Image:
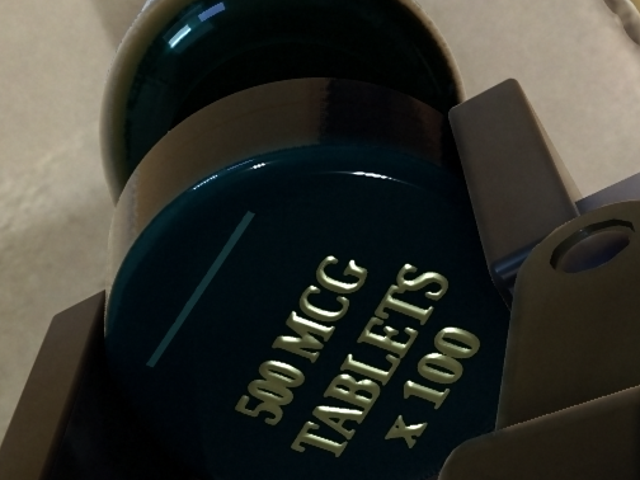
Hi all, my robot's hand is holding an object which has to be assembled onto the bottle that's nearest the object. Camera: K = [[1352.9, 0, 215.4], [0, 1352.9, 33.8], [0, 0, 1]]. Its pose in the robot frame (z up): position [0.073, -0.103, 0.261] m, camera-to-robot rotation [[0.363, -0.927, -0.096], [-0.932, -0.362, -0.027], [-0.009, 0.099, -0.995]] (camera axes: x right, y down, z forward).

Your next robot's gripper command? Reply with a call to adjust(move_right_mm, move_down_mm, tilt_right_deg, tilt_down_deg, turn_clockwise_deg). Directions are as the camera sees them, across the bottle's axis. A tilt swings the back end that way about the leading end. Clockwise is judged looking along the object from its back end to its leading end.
adjust(-0.5, -3.5, -2, -19, 0)

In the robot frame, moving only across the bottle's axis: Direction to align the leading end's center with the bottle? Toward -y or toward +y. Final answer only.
+y

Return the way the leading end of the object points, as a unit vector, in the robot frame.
[0.28, 0.16, -0.95]

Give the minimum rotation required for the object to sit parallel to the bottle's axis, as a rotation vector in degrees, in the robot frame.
[-9, 17, 0]

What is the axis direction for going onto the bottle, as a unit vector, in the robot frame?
[0.00, 0.00, -1.00]

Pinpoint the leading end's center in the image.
(309, 255)

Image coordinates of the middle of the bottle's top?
(293, 173)

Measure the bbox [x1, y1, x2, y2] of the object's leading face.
[108, 75, 510, 415]

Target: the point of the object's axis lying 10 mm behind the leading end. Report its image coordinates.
(320, 316)

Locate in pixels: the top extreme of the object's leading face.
(318, 74)

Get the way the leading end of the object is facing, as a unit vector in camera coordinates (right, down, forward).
[-0.03, -0.41, 0.91]

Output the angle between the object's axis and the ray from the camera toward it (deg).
34

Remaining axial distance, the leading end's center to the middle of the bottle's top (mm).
Unclear when looking along the axis: probably 15 to 32 mm. A look from the side would settle it.

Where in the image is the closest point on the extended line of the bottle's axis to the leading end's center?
(304, 220)

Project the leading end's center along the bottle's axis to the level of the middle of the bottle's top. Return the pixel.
(297, 203)

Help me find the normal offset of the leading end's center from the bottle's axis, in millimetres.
3.6
